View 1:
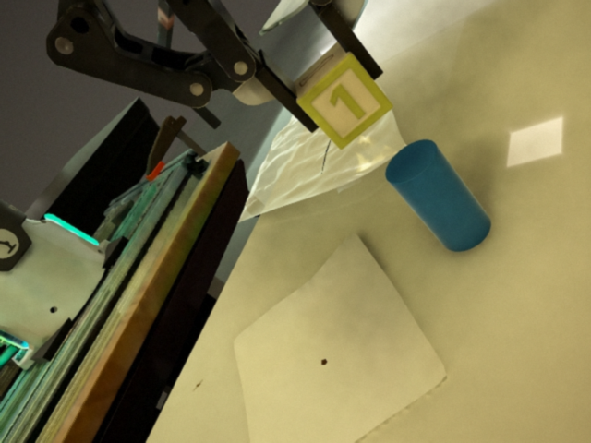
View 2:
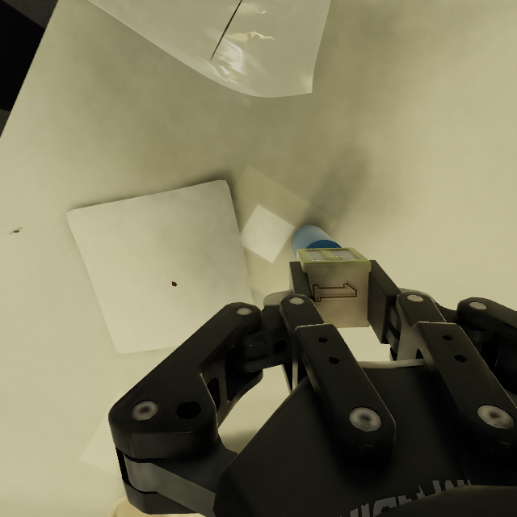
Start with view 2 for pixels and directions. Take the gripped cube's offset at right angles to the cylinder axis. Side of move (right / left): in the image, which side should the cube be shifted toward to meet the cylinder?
Right
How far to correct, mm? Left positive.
-5.5 mm
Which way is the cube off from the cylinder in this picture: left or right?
left
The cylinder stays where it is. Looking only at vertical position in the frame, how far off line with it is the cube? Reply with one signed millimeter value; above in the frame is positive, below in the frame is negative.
+1.6 mm
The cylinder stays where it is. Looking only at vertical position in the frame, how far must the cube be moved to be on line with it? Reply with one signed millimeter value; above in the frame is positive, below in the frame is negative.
-1.6 mm
